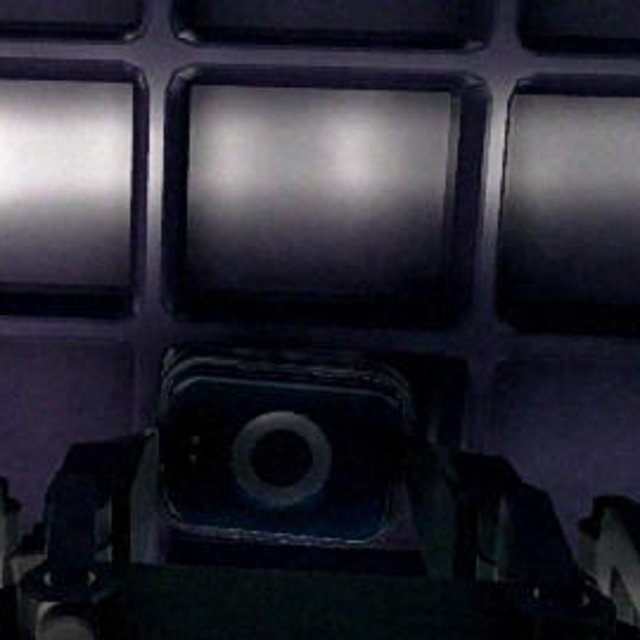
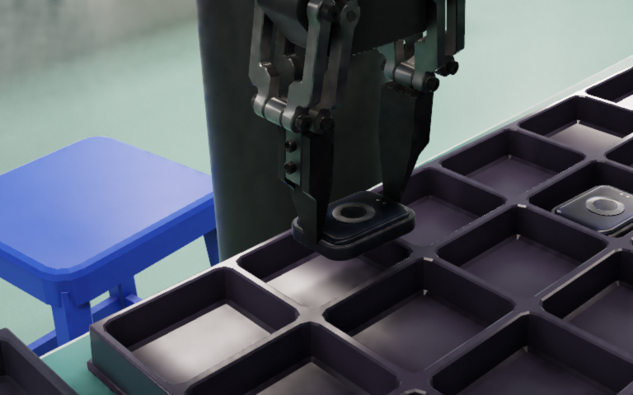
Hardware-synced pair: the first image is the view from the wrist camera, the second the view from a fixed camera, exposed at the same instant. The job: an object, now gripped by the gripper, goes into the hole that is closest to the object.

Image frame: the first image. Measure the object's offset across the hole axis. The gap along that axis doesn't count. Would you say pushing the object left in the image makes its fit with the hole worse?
Yes

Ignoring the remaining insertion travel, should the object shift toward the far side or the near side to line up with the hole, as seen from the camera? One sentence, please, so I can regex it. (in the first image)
It should shift toward the far side.

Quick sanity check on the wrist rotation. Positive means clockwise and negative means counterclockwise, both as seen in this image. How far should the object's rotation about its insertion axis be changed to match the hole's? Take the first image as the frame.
-3°

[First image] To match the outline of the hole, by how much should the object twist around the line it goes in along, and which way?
Anticlockwise, 3°.

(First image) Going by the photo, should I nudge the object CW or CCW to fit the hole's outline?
Nudge it 3° CCW.

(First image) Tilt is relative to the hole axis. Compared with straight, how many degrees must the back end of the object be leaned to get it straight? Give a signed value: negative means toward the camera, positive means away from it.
-2°

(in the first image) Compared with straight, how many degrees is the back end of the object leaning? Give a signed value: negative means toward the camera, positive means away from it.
+2°

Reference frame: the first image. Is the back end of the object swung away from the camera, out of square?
Yes
